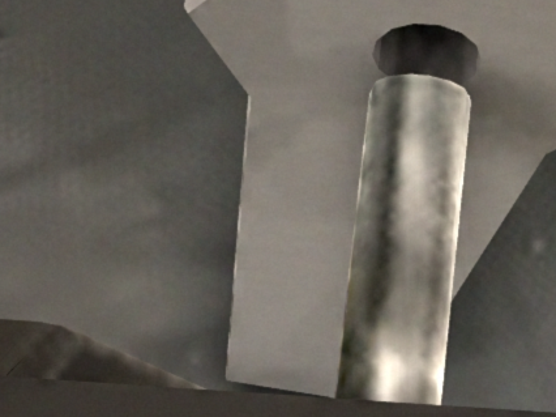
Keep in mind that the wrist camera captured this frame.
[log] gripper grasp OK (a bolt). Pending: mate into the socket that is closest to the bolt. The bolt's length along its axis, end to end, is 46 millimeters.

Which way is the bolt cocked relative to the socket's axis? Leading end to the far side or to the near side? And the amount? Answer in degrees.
14° to the near side
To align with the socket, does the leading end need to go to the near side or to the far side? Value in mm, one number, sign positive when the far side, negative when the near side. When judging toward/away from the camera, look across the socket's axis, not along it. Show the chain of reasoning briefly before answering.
Leading end at [421, 89], socket at [426, 57]
Gap along the axis ≈ 2.5 mm
Pushed straight in, it lands at [423, 62]
Its miss has a component of 5.7 px to the far side
Scale that way ≈ 7.2 px/mm
Offset = 5.7 / 7.2 = 0.8 mm
So: -0.8
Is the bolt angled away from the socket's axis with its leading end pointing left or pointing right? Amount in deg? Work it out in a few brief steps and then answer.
Leading end at [421, 89]
20 mm back along its center line: [394, 339]
If it were straight, that would be at [396, 319]
The difference has a component of 0.4 px left
At about 13.53 px/mm, that's 0.4 / 13.53 = 0.0 mm
Its back end leans asin(0.0 / 20) = 0° that way
So: 0°
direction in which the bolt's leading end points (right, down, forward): [0.11, -0.96, 0.25]
